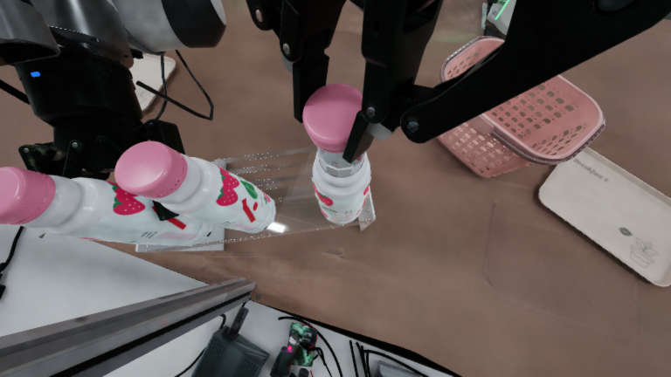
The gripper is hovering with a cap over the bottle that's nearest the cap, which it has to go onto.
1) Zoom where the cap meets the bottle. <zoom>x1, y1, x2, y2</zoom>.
<zoom>280, 80, 390, 190</zoom>
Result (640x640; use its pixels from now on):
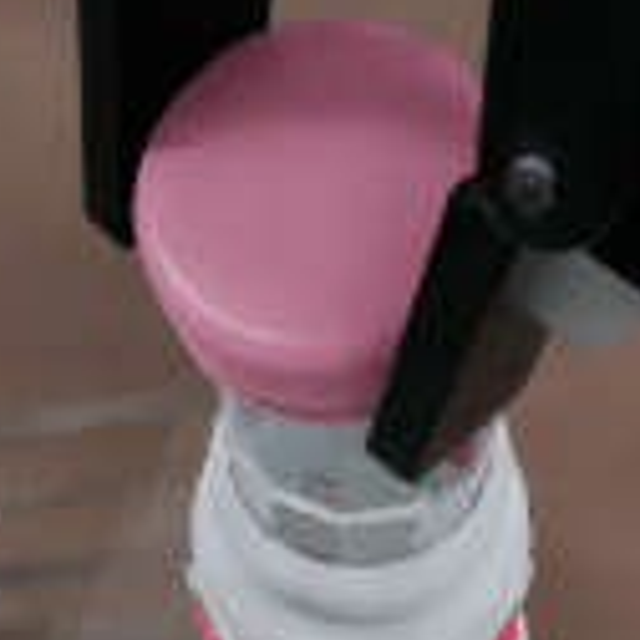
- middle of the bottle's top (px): (359, 393)
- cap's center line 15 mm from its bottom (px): (318, 190)
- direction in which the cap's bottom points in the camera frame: [0.13, 0.15, 0.98]
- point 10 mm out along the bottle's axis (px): (359, 350)
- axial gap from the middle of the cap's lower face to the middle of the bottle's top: 10.9 mm
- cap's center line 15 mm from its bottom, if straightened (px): (334, 171)
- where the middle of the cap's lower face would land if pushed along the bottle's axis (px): (338, 310)
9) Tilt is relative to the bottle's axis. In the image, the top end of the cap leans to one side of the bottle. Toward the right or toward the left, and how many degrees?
Toward the left, 6°
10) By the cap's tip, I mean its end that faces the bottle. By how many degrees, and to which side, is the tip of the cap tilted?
6° to the right
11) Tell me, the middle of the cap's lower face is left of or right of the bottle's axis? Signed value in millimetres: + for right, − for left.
-2.4
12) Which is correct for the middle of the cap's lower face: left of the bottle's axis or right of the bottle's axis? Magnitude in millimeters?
left, 2.4 mm
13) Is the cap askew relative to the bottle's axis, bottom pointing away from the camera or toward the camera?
away
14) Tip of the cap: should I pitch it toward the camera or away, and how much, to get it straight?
Toward, 8°
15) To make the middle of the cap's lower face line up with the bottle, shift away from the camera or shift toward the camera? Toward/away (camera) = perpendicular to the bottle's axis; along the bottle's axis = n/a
toward
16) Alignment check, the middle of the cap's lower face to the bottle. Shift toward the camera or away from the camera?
toward
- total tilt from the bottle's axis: 10°
